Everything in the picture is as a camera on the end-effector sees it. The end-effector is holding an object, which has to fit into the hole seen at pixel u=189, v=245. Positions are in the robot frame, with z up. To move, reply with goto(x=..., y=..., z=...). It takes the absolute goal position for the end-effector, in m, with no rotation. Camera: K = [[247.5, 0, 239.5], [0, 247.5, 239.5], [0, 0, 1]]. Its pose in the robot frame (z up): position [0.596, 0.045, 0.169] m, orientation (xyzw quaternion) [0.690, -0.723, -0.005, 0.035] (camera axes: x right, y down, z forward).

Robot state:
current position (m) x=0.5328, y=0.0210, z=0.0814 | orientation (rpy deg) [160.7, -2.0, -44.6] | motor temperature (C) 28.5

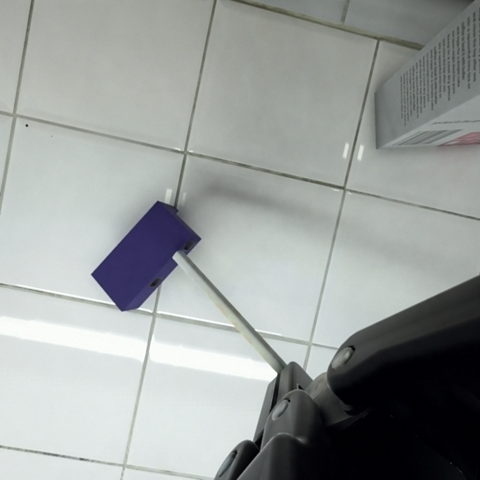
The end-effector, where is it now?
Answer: x=0.5328, y=0.0210, z=0.0814
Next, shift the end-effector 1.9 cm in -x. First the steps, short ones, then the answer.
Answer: Now at x=0.5328, y=0.0210, z=0.0814
Move by x=-0.0190, y=0.0000, z=0.0000
x: 0.5328 - 0.0190 = 0.5138
y: 0.0210 + 0.0000 = 0.0210
z: 0.0814 + 0.0000 = 0.0814
Answer: goto(x=0.5138, y=0.0210, z=0.0814)
